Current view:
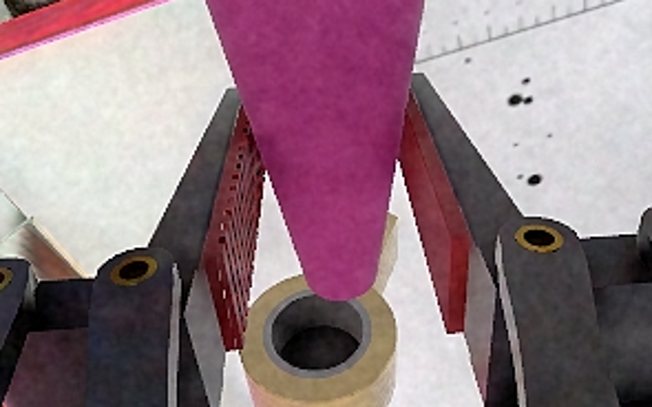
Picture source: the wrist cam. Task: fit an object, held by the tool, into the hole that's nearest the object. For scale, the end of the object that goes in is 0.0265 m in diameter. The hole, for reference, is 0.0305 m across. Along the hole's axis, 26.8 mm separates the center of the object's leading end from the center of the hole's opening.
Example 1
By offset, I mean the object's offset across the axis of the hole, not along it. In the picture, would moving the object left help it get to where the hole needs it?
Yes

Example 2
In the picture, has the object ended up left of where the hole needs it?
No

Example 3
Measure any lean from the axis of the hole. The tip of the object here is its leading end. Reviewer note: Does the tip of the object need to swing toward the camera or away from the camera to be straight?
The tip needs to swing 2° away from the camera.

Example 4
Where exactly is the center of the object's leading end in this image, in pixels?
(341, 273)

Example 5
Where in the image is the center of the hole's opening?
(317, 330)

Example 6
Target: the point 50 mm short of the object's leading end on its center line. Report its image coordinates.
(327, 129)

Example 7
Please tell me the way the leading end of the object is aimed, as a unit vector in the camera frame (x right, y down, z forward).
[0.07, 0.77, 0.63]

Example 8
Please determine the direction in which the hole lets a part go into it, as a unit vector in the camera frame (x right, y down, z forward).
[0.06, 0.75, 0.66]

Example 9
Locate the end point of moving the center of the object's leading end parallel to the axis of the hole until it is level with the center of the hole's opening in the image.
(345, 328)

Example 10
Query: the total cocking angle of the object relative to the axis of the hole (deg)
3°
